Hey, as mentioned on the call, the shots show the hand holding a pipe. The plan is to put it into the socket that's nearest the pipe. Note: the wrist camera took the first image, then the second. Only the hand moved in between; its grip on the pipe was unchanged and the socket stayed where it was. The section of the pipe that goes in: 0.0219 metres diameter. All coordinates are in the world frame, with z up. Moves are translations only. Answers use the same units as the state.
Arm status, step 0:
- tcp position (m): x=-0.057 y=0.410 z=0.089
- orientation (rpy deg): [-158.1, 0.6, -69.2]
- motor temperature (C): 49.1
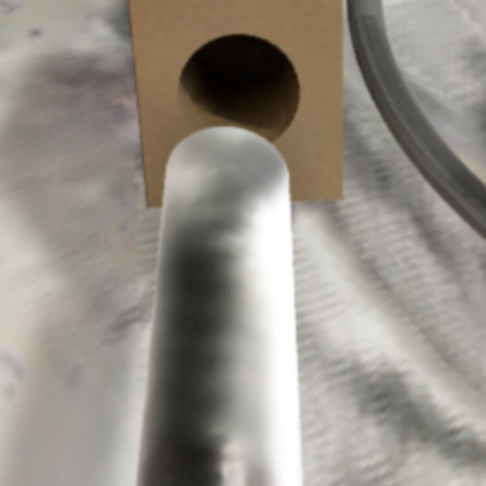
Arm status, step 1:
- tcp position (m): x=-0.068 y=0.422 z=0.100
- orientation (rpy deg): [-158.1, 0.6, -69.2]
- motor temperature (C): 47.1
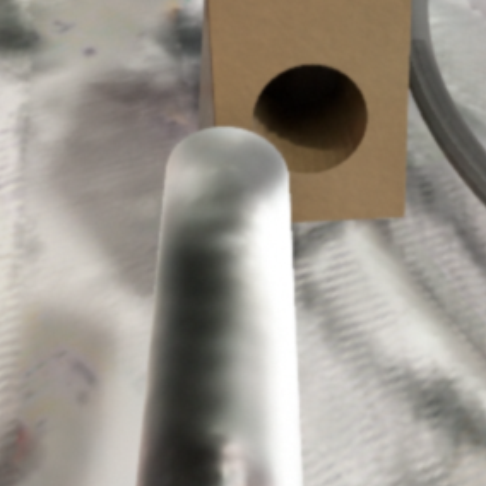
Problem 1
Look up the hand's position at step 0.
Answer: x=-0.057 y=0.410 z=0.089
